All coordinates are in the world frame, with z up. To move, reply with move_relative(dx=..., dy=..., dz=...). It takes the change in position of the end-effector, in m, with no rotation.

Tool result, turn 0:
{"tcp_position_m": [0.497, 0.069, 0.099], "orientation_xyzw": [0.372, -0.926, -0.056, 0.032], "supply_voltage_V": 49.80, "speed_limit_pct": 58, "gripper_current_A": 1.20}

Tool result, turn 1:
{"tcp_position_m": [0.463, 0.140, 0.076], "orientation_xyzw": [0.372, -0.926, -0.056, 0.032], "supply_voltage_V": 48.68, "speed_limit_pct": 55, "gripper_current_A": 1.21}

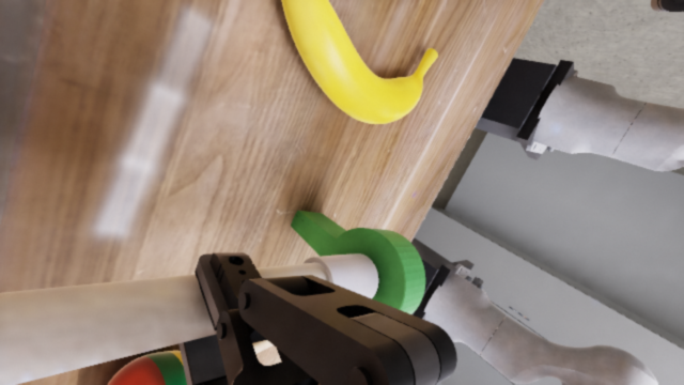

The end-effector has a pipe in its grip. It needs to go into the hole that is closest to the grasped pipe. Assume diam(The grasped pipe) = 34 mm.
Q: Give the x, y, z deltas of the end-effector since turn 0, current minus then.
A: [-0.034, 0.071, -0.023]
